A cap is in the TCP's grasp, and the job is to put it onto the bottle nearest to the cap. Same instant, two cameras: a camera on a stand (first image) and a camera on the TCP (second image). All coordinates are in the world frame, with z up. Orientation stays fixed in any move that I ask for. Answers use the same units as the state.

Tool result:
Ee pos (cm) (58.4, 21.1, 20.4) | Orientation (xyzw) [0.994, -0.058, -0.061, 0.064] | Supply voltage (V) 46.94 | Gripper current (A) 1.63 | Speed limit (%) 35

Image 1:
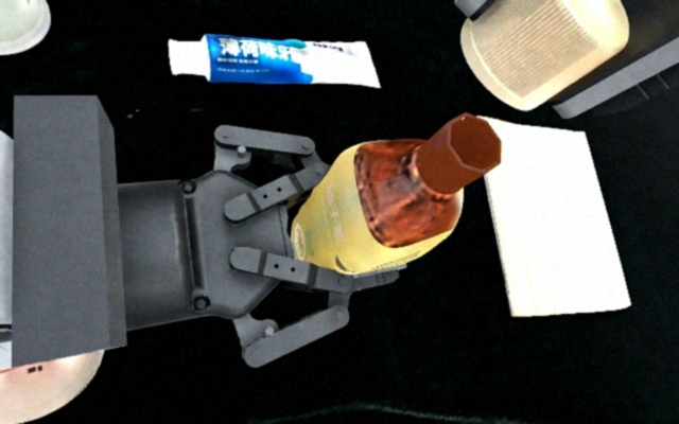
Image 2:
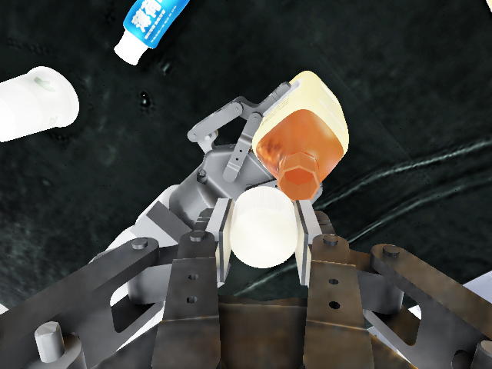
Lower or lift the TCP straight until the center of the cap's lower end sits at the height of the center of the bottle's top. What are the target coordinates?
(58.4, 21.1, 17.3)

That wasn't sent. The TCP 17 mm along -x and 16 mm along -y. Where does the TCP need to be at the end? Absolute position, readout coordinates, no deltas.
(56.7, 19.5, 20.4)
